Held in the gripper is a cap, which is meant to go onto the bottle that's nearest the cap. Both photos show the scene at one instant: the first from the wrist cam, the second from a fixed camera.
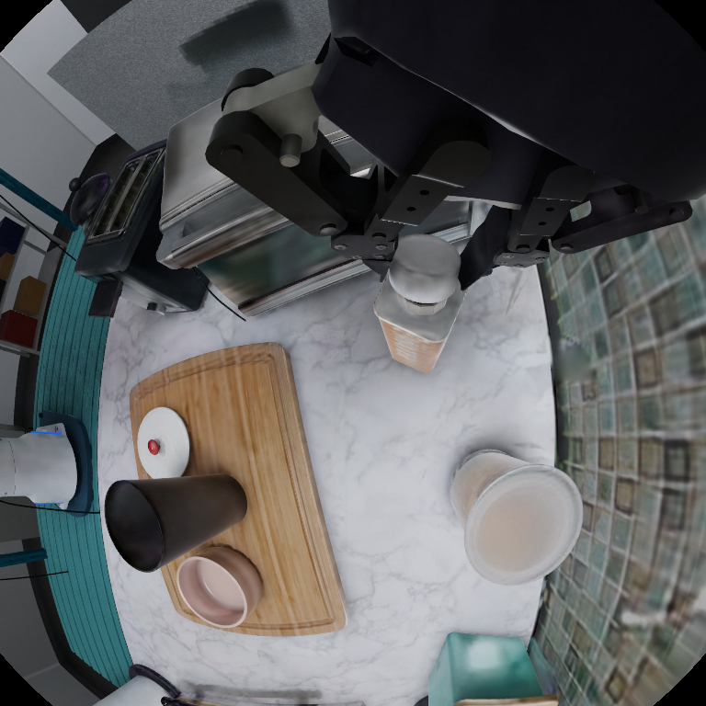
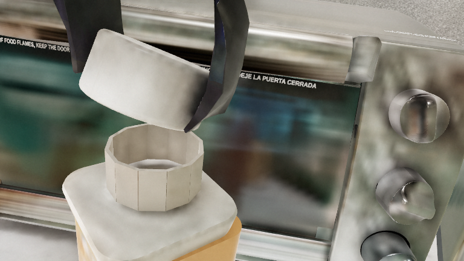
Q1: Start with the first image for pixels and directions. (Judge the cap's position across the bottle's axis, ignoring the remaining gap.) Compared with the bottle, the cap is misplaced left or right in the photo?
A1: Left
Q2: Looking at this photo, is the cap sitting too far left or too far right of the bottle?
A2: It's sitting too far left.
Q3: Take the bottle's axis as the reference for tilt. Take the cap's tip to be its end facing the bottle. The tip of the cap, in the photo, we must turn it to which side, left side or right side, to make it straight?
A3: right
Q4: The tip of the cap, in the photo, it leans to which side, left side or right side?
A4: left
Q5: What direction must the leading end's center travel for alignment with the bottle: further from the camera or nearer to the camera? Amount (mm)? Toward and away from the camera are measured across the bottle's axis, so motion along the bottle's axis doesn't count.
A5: further, 6.5 mm
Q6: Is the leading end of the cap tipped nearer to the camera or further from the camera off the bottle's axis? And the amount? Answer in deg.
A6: nearer, 23°
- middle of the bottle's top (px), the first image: [424, 281]
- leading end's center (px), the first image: [422, 279]
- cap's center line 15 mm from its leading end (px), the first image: [425, 260]
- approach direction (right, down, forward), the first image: [0.18, 0.22, 0.96]
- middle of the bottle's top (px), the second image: [155, 144]
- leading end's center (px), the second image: [140, 107]
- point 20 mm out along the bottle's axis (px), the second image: [156, 96]
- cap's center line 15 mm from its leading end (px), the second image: [156, 67]
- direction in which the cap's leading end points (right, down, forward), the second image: [-0.38, 0.91, 0.16]
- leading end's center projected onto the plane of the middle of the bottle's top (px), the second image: [141, 150]
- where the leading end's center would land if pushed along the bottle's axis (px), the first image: [422, 290]
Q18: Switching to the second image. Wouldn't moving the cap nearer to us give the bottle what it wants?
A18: No
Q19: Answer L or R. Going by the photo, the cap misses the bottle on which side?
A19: L
